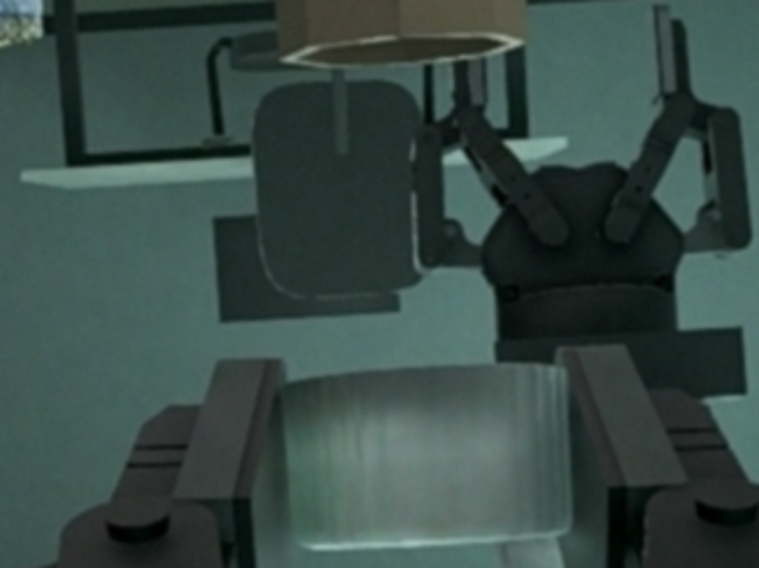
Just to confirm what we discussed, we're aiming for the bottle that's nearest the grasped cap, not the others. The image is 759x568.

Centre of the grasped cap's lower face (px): (424, 377)
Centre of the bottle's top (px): (403, 51)
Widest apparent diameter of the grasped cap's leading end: 285 px
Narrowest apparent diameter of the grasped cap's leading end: 22 px
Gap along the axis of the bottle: 32 mm
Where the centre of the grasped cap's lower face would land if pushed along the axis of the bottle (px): (406, 57)
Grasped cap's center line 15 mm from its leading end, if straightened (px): (432, 524)
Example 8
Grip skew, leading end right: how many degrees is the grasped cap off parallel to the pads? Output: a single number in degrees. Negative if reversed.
-1.4
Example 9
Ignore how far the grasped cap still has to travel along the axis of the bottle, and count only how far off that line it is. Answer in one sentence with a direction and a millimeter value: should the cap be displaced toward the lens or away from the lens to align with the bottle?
It should be displaced 5 mm toward the lens.
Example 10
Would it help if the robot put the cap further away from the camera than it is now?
No
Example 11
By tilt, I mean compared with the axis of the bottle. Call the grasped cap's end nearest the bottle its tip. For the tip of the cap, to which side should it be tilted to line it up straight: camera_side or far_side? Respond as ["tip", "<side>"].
["tip", "camera_side"]
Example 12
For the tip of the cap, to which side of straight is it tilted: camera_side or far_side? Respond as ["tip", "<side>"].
["tip", "far_side"]
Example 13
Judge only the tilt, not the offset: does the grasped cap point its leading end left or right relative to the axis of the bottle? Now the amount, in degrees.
0.0°
